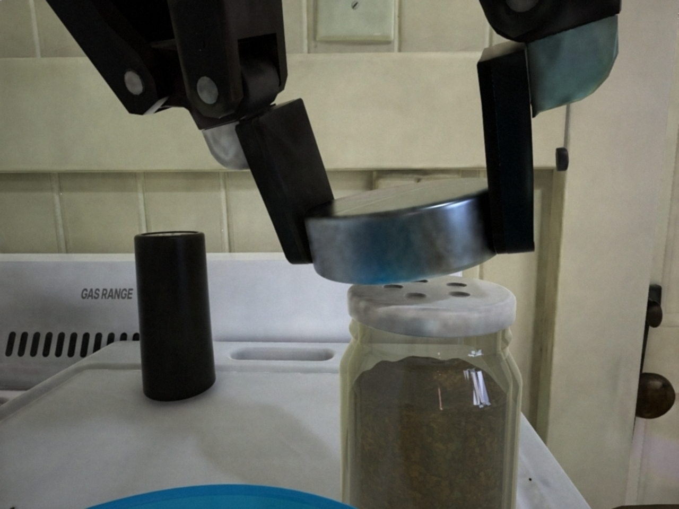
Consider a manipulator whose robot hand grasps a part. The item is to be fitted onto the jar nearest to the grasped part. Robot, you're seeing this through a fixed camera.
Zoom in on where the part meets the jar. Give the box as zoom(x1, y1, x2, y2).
zoom(310, 80, 630, 400)
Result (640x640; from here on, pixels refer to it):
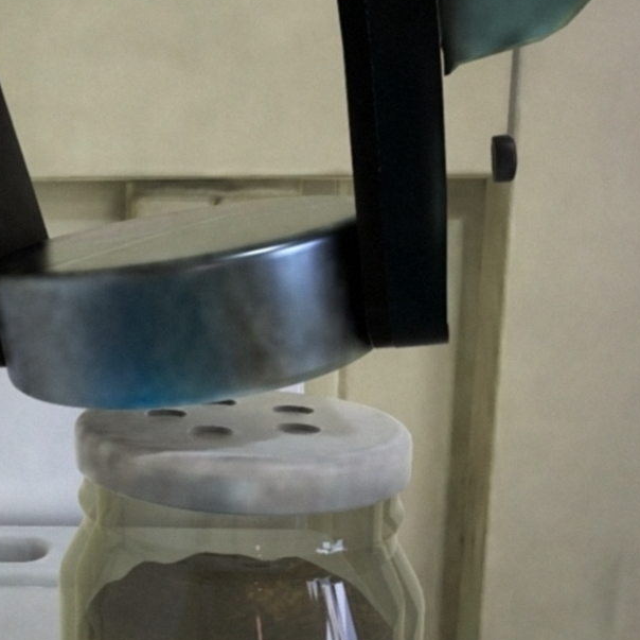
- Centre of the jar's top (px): (235, 416)
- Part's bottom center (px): (190, 345)
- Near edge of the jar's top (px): (240, 461)
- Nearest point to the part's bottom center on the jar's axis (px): (236, 347)
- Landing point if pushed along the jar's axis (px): (189, 412)
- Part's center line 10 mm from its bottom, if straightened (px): (191, 262)
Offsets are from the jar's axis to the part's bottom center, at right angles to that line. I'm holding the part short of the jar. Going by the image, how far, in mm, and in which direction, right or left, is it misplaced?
5.4 mm, left
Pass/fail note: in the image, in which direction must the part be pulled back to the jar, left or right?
Right
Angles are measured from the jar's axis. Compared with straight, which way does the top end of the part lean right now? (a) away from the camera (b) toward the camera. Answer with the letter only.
b
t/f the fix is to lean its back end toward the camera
false
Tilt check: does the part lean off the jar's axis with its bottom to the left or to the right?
Right
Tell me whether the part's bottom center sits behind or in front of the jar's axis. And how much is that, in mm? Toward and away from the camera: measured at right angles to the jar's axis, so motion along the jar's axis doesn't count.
Behind, 1.6 mm
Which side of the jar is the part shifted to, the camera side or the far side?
The far side, 1.6 mm.
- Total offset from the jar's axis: 5.7 mm
